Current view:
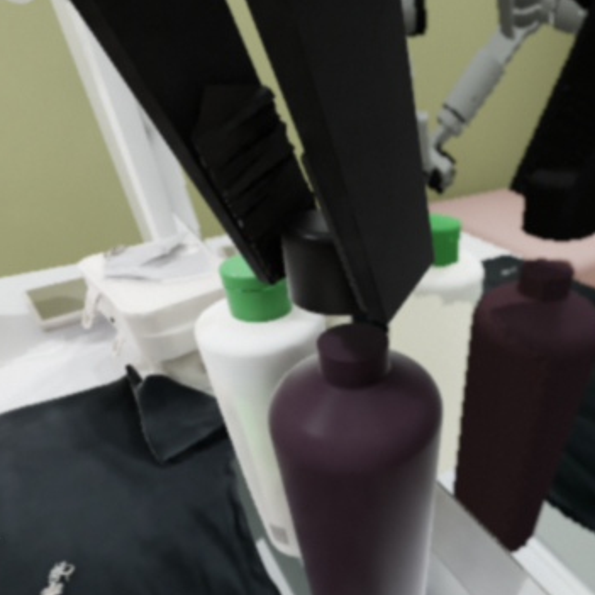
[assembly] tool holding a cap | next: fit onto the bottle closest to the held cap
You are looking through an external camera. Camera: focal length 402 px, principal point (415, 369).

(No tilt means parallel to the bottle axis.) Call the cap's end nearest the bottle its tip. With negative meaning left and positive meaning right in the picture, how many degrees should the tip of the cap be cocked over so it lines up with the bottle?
2°
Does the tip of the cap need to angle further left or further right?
Further right
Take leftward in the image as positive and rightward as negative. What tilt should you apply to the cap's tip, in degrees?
-2°
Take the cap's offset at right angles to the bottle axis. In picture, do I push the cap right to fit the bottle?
Yes
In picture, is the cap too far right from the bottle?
No
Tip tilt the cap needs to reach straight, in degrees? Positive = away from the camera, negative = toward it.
+3°
